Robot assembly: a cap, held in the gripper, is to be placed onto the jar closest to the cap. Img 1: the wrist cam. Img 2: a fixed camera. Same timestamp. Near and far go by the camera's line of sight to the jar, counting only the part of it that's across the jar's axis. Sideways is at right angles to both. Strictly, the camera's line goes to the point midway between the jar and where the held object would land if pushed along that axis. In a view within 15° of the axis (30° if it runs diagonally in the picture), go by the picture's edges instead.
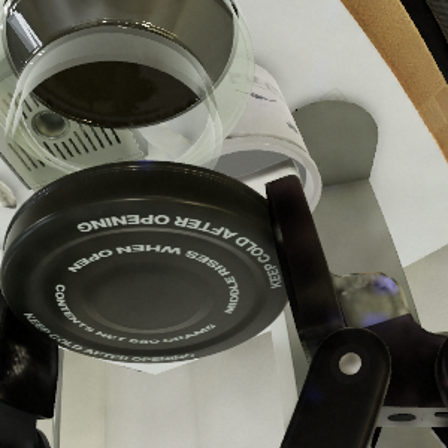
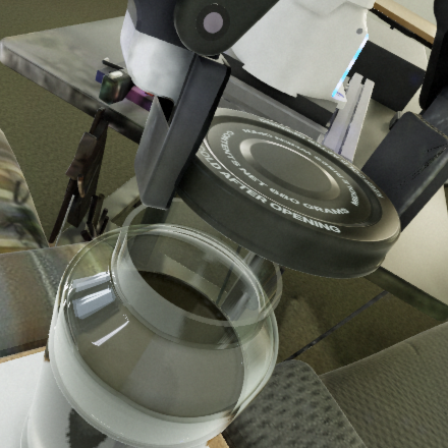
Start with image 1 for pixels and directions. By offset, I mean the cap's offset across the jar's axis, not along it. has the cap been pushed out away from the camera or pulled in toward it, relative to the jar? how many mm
pushed out away from the camera, 5.5 mm
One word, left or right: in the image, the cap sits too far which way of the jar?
right
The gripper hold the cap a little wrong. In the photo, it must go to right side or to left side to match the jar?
Left side
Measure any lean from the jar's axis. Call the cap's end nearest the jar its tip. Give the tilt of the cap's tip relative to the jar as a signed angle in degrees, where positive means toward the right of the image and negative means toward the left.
+2°
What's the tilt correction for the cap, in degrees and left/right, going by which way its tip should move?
2° left
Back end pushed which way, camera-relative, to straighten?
Away from the camera.
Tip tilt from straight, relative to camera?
5° away from the camera.
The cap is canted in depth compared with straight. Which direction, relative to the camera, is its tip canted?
Away from the camera
